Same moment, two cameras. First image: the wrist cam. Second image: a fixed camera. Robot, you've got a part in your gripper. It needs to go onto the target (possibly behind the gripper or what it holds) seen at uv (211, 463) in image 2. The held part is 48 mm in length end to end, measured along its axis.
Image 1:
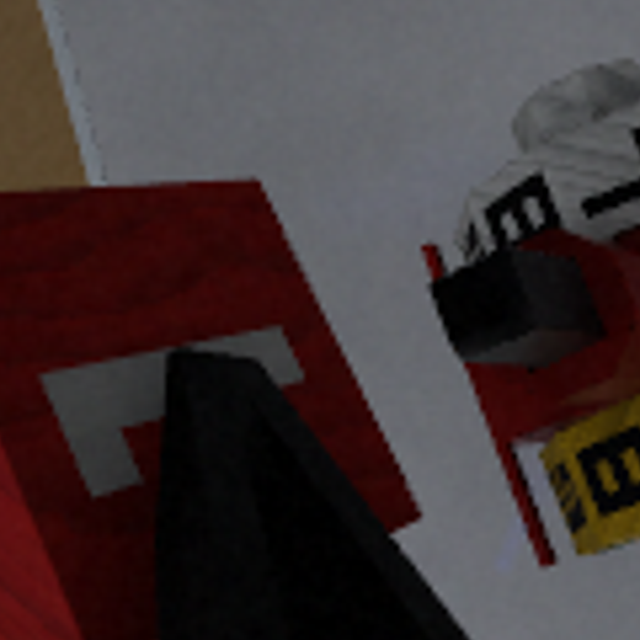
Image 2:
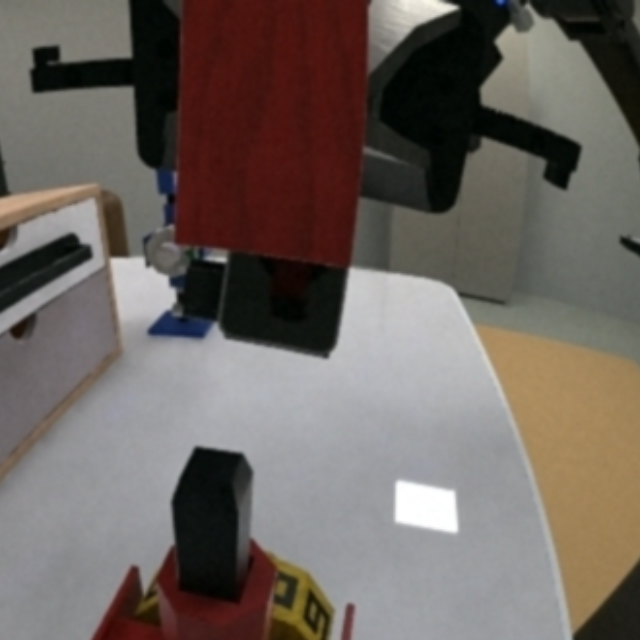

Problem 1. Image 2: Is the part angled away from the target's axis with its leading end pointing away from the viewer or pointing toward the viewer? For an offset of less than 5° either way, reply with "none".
toward
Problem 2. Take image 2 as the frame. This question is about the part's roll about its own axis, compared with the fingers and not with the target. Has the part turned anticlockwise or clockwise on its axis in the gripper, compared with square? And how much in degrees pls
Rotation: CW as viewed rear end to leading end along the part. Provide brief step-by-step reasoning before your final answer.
Across its leading end, its midline runs from (209, 233) to (340, 251)
Square in the fingers, that would run from (209, 233) to (340, 251)
So it's rolled about 0°
Answer: 0°
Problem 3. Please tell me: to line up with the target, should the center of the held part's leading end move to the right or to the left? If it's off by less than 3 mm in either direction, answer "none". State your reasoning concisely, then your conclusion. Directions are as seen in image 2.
Leading end at (274, 240), target at (211, 463)
Gap along the axis ≈ 35.8 mm
Pushed straight on, it lands at (270, 443)
Its miss has a component of 58.7 px to the right
Scale that way ≈ 5.74 px/mm
Offset = 58.7 / 5.74 = 10.2 mm
Answer: left
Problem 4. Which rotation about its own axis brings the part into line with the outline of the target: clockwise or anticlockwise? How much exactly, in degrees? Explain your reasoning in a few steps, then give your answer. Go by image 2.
Across its leading end, its midline runs from (209, 233) to (340, 251)
Matched to the target, that would run from (212, 232) to (339, 251)
So it's rolled about 8° anticlockwise
Answer: clockwise, 8°
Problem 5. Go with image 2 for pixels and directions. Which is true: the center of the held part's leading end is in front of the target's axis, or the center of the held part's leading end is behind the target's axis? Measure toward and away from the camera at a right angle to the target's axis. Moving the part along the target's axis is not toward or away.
behind
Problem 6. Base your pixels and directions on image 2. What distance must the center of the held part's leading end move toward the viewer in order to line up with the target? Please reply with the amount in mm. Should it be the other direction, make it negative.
6.0
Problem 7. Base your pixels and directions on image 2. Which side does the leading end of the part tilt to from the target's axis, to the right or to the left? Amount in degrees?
left, 7°
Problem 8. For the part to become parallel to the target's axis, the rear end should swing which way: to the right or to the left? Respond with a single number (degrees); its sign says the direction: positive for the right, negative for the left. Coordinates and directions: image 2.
-7
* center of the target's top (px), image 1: (467, 300)
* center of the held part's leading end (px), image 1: (277, 380)
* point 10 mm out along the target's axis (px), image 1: (430, 295)
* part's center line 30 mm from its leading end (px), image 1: (82, 430)
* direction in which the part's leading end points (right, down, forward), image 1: [0.60, -0.08, 0.80]
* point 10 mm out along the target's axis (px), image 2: (210, 413)
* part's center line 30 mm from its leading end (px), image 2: (286, 42)
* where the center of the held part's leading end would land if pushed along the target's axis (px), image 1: (433, 383)
